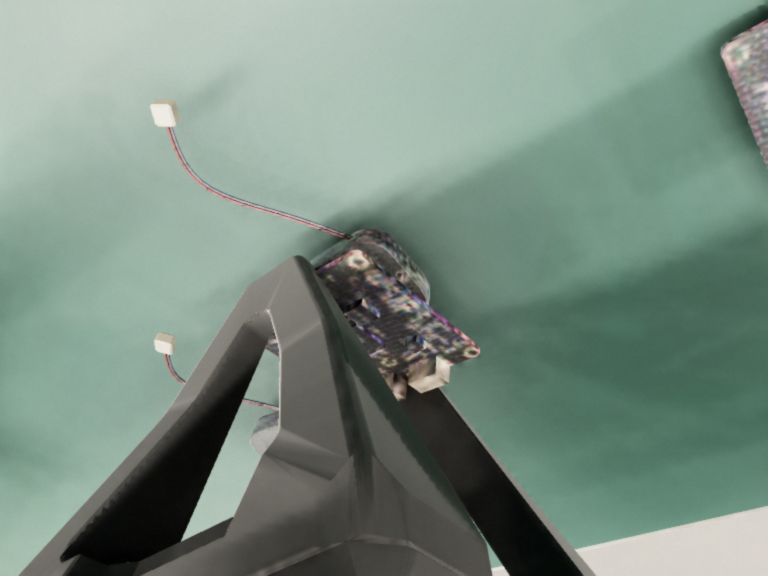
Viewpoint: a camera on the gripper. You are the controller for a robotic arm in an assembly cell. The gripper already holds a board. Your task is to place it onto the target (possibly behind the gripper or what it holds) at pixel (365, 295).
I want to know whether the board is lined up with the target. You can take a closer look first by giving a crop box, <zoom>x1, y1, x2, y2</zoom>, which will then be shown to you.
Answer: <zoom>140, 120, 500, 480</zoom>
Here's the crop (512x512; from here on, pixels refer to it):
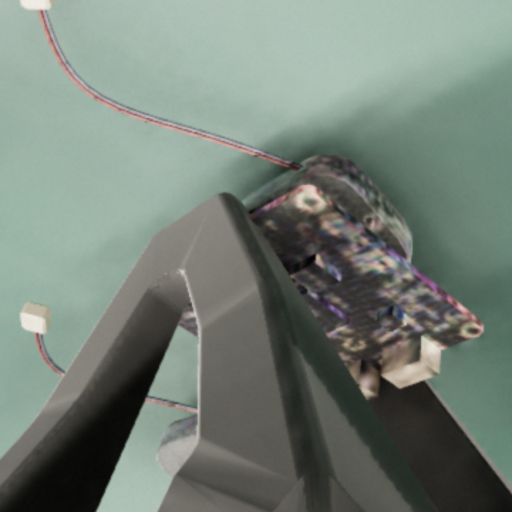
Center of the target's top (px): (320, 250)
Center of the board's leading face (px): (306, 301)
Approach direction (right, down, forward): [0.14, -0.60, 0.79]
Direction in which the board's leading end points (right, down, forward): [0.10, -0.76, 0.64]
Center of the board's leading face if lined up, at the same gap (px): (307, 299)
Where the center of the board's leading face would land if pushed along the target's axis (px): (319, 251)
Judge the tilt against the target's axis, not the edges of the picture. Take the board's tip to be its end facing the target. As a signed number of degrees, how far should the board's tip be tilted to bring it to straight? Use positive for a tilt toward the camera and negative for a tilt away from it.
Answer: -12°
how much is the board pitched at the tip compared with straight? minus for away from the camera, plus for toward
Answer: +12°
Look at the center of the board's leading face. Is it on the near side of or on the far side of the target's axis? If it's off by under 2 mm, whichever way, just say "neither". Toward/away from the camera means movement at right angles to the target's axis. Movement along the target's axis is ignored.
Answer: neither
